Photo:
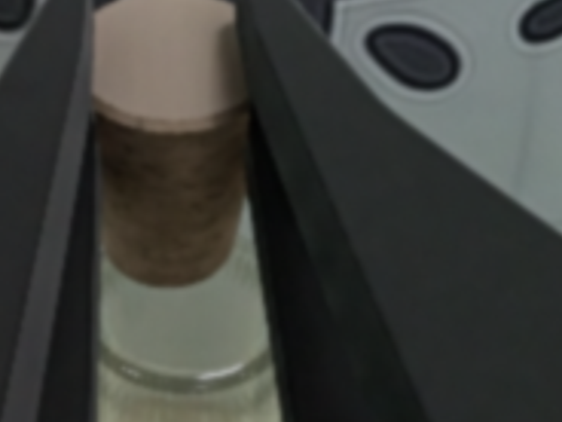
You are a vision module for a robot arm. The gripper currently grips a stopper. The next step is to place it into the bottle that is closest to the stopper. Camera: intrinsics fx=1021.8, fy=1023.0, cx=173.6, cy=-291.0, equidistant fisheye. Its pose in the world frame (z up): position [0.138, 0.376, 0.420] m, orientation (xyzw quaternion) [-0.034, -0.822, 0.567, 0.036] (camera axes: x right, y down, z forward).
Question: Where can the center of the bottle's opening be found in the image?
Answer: (187, 297)

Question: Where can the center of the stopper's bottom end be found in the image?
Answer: (167, 240)

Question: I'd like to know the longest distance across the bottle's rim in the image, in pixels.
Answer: 179 px

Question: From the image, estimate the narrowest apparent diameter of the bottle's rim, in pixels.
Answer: 135 px

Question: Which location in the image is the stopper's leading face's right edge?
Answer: (234, 242)

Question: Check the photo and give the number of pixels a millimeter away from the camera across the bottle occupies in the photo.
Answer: 6.2

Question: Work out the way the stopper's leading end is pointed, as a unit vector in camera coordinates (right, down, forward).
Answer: [-0.02, 0.92, 0.38]

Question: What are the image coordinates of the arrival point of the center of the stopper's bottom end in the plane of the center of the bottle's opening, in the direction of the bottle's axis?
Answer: (167, 250)

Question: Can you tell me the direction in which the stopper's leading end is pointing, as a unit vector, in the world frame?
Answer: [-0.01, -0.03, -1.00]

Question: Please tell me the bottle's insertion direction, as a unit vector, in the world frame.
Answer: [0.00, 0.00, -1.00]

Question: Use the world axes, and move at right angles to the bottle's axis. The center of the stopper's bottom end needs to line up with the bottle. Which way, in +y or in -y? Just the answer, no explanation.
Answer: +y

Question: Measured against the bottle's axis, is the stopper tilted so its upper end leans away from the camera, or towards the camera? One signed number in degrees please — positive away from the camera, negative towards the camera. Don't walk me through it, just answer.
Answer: -2

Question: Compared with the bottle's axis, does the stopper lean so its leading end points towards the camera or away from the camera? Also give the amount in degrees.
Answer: away, 2°

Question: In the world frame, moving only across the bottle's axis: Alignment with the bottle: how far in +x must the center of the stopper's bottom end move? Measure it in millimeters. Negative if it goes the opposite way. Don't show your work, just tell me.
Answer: -2

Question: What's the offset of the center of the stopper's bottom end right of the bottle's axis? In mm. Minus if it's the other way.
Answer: -3

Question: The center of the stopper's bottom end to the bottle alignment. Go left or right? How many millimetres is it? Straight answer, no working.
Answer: right, 3 mm

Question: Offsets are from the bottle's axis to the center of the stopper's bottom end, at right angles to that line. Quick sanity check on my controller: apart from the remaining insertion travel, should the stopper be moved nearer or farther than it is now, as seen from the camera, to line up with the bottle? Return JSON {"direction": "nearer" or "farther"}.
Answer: {"direction": "nearer"}
